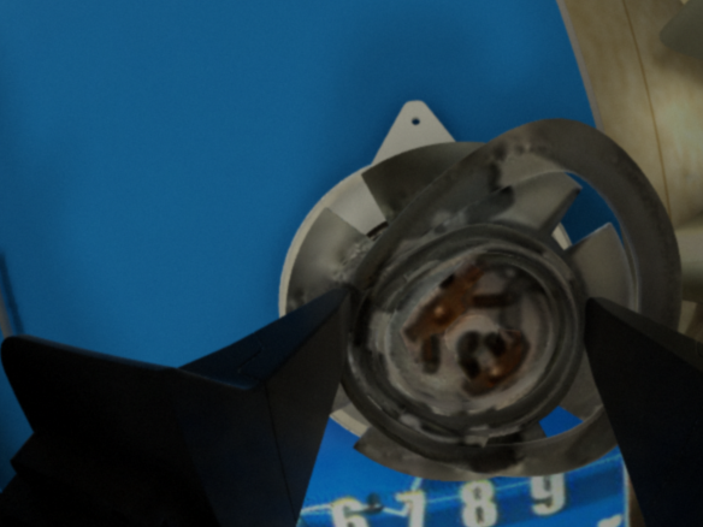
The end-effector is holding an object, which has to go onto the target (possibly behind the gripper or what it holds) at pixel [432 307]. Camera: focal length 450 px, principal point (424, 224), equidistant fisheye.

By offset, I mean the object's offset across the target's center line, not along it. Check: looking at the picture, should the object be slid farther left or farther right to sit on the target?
Farther left
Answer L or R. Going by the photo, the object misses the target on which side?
R
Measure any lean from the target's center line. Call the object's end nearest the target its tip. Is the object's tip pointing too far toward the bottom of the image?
No
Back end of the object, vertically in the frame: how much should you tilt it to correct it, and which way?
7°, up
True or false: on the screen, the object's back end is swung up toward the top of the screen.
False
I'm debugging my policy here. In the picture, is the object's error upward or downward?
Downward
